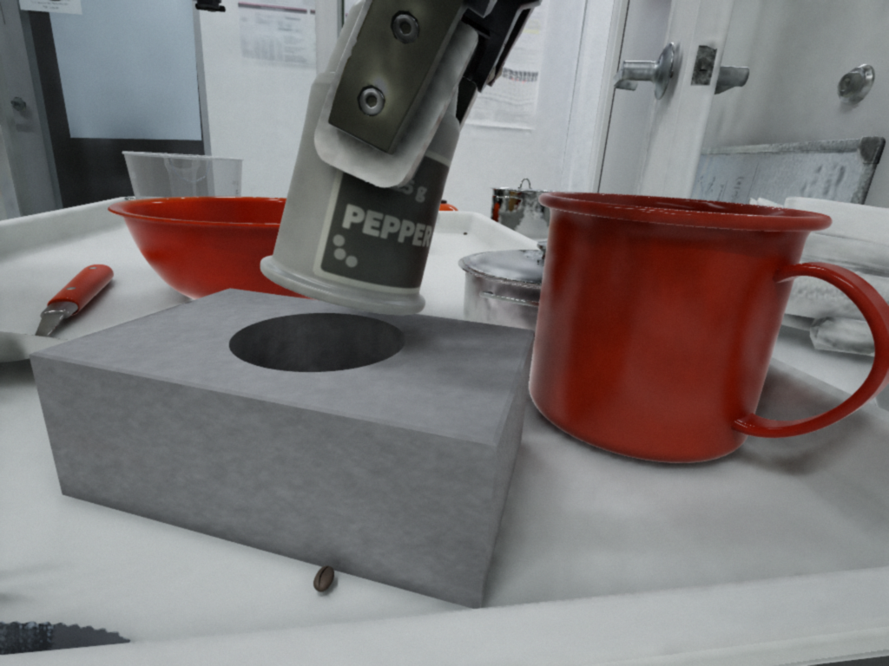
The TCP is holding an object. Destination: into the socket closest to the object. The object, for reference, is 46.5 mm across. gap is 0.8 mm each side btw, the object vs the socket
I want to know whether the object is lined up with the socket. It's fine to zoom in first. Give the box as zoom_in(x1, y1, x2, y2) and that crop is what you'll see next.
zoom_in(130, 90, 570, 530)
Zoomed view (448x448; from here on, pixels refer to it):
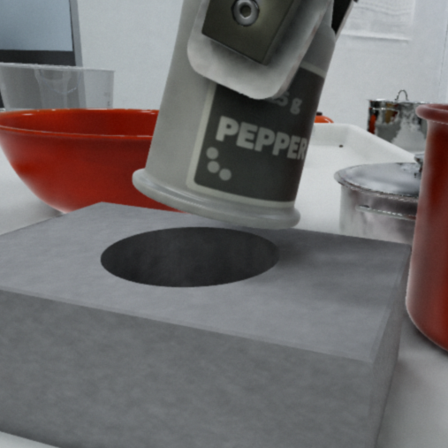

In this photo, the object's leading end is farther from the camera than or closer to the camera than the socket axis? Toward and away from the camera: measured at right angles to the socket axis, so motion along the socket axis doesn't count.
farther

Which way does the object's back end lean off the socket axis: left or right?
right

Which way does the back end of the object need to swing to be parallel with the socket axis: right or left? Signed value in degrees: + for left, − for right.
13.7

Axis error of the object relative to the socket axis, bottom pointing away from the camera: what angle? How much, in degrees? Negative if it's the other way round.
-2.1
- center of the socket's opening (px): (194, 252)
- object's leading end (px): (218, 202)
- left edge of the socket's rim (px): (101, 254)
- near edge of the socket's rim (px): (192, 287)
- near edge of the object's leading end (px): (222, 223)
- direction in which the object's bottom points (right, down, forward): [-0.28, 0.93, 0.23]
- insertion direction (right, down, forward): [-0.06, 0.94, 0.33]
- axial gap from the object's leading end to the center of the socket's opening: 14 mm
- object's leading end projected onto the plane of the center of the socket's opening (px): (218, 248)
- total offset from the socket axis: 8 mm
